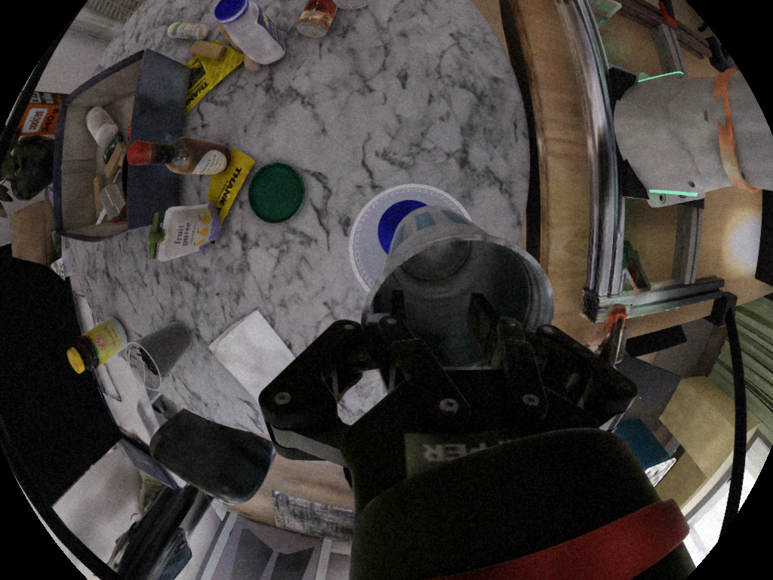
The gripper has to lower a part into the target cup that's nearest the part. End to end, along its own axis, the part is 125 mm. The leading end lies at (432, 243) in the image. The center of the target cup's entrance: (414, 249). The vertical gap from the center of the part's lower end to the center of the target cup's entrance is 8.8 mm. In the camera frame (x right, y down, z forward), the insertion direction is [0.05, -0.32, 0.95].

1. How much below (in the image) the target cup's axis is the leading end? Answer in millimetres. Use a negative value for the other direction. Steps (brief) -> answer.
Leading end at (432, 243), target cup at (414, 249)
Gap along the axis ≈ 8.8 mm
Pushed straight in, it lands at (431, 241)
Its miss has a component of 8.4 px up in the image
Scale that way ≈ 1.12 px/mm
Offset = 8.4 / 1.12 = 7.5 mm
Answer: -7.5

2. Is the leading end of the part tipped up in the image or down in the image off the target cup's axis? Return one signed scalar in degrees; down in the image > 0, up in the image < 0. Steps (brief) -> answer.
Leading end at (432, 243)
50 mm back along its center line: (441, 268)
If it were straight, that would be at (440, 255)
The difference has a component of 13.6 px down in the image
At about 1.42 px/mm, that's 13.6 / 1.42 = 9.6 mm
Its back end leans asin(9.6 / 50) = 11° that way, so its leading end points up in the image
Answer: -11

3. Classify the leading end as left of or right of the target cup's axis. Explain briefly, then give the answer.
Leading end at (432, 243), target cup at (414, 249)
Gap along the axis ≈ 8.8 mm
Pushed straight in, it lands at (431, 241)
Its miss has a component of 17.1 px right
Scale that way ≈ 1.13 px/mm
Offset = 17.1 / 1.13 = 15.1 mm
Answer: Right

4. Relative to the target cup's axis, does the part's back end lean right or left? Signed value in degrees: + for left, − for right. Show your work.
Leading end at (432, 243)
50 mm back along its center line: (441, 268)
If it were straight, that would be at (440, 255)
The difference has a component of 2.0 px right
At about 1.44 px/mm, that's 2.0 / 1.44 = 1.4 mm
Its back end leans asin(1.4 / 50) = 2° that way, so its leading end points left
Answer: -2
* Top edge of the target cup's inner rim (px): (415, 186)
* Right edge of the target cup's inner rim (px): (475, 251)
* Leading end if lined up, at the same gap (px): (414, 251)
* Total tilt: 11°
